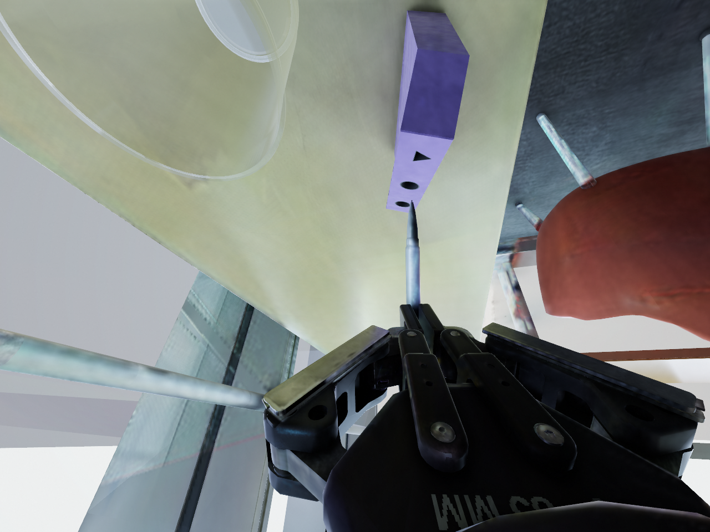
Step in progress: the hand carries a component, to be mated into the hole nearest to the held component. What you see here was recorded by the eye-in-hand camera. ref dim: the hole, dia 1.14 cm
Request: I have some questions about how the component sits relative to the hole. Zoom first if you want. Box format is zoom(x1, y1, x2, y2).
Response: zoom(350, 150, 450, 250)
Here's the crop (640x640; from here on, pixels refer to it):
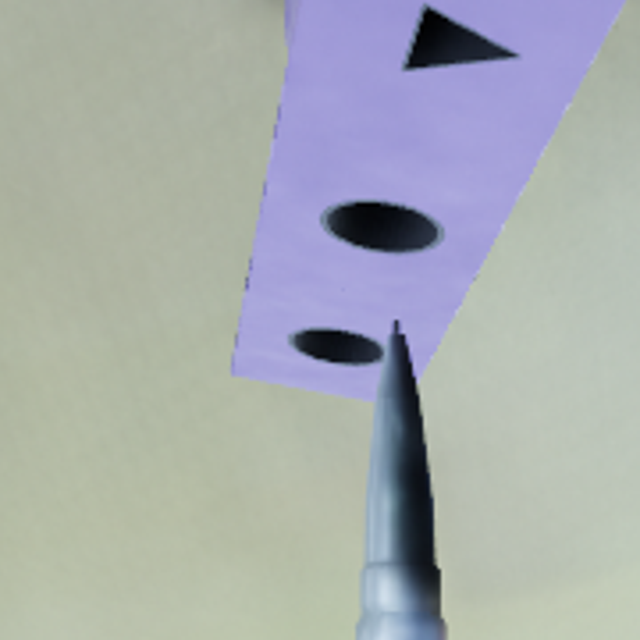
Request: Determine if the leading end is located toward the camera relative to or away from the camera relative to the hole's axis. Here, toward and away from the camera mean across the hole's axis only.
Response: toward
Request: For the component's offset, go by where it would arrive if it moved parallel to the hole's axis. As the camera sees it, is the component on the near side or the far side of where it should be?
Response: the near side
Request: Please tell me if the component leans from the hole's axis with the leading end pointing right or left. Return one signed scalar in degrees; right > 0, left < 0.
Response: -12
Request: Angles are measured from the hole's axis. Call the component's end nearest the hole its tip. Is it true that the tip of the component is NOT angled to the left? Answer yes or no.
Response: no
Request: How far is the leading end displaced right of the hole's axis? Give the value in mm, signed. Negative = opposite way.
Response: 3.2
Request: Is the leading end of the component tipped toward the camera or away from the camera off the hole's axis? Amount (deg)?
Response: toward, 7 deg
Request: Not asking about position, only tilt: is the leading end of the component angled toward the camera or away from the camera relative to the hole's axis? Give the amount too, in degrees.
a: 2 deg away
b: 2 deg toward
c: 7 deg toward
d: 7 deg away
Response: c
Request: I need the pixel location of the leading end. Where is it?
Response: (396, 320)
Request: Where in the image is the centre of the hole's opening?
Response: (381, 227)
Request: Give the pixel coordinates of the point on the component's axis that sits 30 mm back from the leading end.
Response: (399, 619)
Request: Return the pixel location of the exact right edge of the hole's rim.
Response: (437, 236)
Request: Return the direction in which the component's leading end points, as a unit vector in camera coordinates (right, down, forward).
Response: [-0.01, -1.00, 0.00]
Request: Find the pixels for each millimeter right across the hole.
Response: 9.9
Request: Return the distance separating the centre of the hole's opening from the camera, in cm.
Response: 18.0 cm
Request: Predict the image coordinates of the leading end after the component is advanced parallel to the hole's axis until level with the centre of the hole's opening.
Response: (415, 222)
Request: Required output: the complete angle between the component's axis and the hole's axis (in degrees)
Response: 14 deg
